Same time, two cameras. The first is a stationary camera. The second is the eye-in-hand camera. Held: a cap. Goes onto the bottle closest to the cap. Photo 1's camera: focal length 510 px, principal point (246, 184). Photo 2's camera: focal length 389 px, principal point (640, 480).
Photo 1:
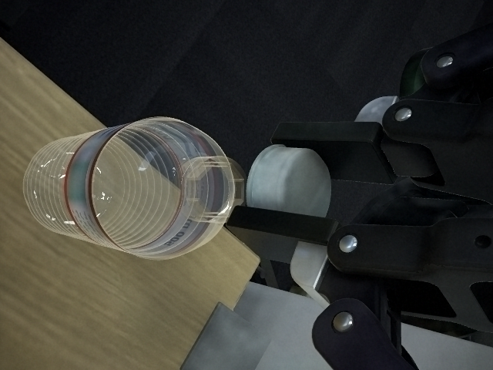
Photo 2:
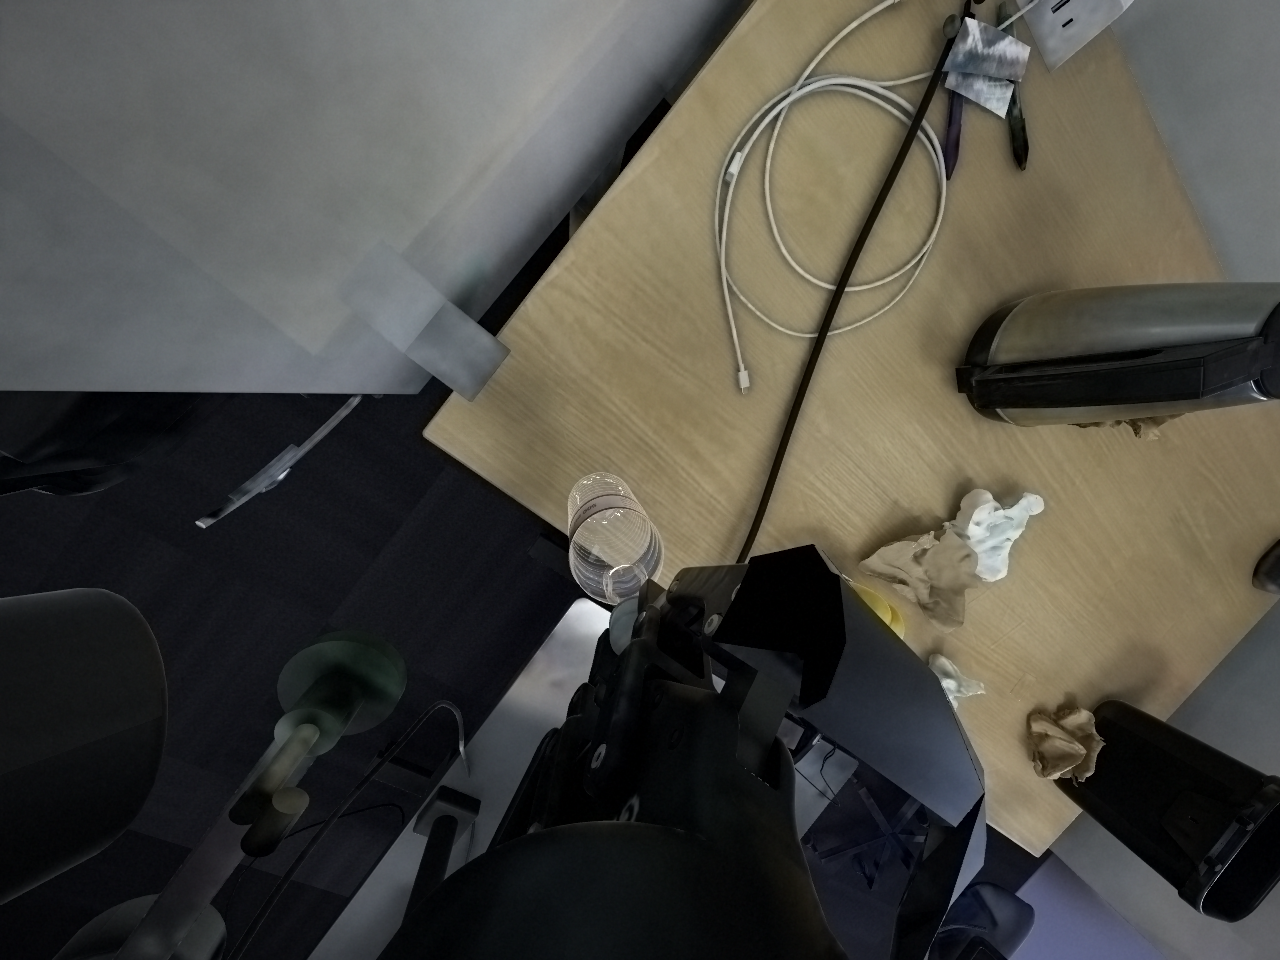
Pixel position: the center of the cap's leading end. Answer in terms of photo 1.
(276, 190)
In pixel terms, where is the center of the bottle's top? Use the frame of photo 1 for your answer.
(221, 189)
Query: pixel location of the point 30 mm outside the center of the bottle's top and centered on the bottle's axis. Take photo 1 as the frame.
(271, 190)
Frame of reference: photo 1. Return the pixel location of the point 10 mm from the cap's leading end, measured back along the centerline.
(302, 192)
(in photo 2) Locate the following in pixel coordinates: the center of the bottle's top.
(628, 589)
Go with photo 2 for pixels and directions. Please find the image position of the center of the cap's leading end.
(640, 623)
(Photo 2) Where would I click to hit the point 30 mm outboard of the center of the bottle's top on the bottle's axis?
(637, 619)
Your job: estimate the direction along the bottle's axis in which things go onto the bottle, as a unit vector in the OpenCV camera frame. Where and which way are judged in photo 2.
[-0.18, -0.21, 0.96]
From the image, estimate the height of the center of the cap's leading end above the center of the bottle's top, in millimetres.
33.2
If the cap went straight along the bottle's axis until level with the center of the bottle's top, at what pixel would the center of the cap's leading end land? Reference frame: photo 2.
(629, 589)
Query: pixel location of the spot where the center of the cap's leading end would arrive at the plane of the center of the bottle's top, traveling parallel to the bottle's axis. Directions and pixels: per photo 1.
(220, 188)
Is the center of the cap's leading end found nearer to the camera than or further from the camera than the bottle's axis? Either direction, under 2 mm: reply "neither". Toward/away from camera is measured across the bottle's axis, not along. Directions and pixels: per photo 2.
neither
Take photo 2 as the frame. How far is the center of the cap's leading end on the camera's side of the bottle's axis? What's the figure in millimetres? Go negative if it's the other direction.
-0.4
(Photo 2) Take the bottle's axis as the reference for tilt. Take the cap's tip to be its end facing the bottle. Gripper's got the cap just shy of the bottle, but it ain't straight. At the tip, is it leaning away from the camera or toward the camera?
Away
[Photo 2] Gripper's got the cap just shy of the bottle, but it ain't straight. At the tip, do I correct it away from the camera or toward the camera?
Toward
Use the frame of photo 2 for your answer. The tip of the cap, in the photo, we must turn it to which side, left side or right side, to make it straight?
left
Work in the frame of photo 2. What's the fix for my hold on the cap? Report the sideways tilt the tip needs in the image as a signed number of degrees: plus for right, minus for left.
-10°
